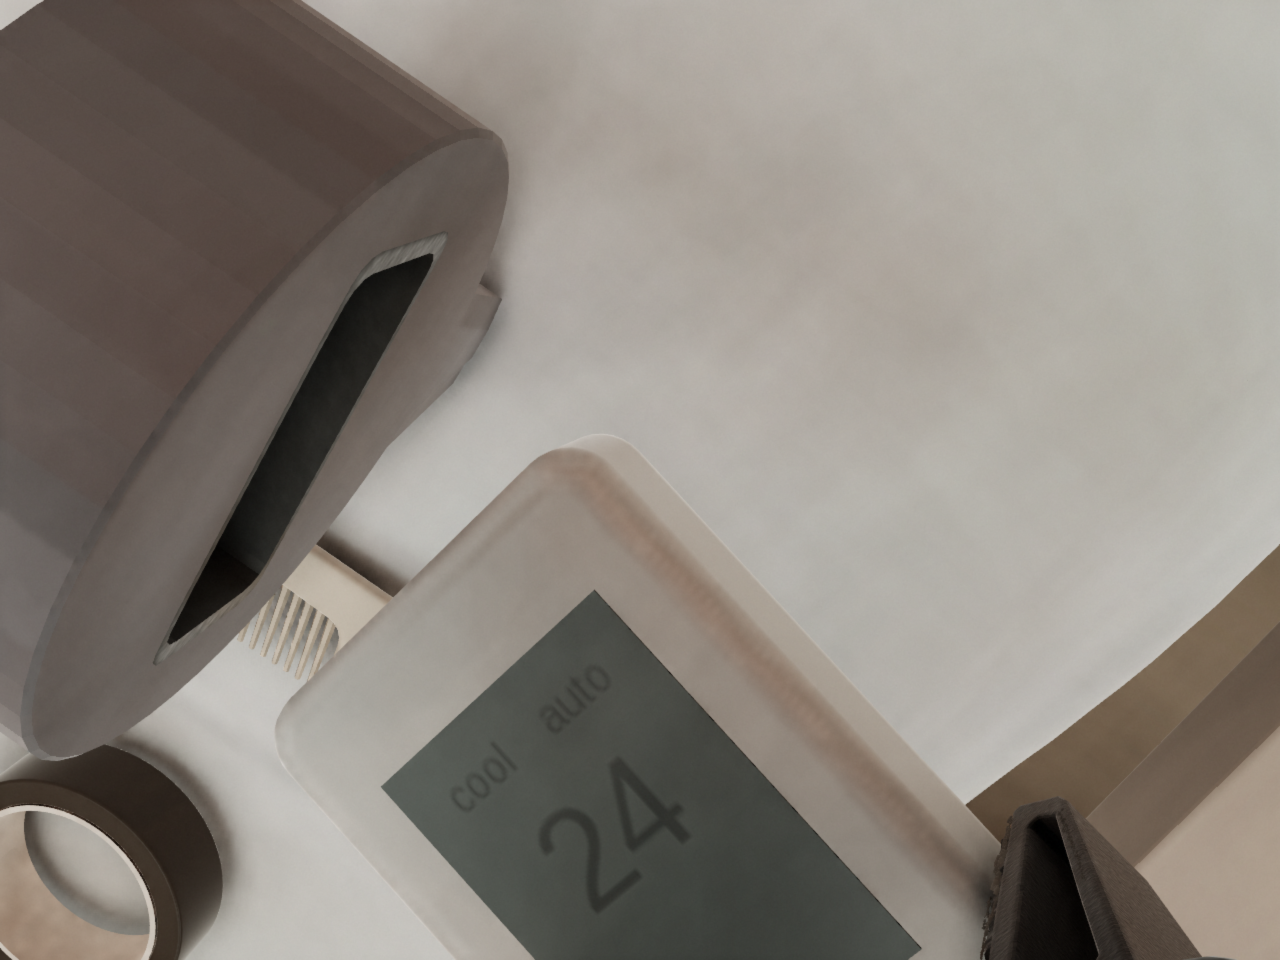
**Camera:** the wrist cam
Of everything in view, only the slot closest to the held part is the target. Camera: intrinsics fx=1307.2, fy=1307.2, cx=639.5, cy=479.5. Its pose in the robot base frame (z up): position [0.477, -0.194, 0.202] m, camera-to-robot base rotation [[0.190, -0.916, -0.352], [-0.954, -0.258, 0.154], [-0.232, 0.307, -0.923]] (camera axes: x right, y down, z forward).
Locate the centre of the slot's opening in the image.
(300, 451)

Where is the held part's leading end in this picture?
(429, 571)

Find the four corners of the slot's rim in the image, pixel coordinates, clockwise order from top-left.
(357, 279), (440, 249), (256, 582), (158, 654)

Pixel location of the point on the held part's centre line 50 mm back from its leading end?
(733, 908)

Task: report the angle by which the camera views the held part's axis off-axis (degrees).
84°

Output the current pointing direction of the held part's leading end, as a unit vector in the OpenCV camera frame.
[-0.68, -0.74, 0.04]

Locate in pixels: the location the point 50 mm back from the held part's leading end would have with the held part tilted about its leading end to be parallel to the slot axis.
(800, 827)

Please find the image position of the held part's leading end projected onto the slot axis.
(455, 558)

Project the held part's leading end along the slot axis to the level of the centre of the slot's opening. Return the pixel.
(258, 453)

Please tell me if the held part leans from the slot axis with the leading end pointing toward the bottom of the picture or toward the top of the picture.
up

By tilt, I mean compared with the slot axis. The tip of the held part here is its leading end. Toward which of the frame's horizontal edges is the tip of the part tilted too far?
Toward the top edge

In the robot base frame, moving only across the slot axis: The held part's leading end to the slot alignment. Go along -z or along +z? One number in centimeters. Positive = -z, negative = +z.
+1.43

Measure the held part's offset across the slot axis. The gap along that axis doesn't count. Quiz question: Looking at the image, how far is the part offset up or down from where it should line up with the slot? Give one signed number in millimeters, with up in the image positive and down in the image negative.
-2.9 mm

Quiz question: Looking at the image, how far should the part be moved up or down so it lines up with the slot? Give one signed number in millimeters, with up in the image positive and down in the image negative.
+2.9 mm

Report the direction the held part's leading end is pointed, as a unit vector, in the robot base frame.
[0.53, 0.84, -0.11]

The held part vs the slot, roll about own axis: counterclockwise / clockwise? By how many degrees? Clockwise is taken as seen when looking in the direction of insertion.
clockwise, 7°

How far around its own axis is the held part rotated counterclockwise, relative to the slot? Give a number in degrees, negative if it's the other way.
-7

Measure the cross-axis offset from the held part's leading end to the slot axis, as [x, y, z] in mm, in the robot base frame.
[-4.7, 1.8, -14.3]

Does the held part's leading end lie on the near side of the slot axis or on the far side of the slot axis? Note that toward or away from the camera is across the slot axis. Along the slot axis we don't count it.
near side

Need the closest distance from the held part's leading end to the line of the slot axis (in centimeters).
1.52 cm
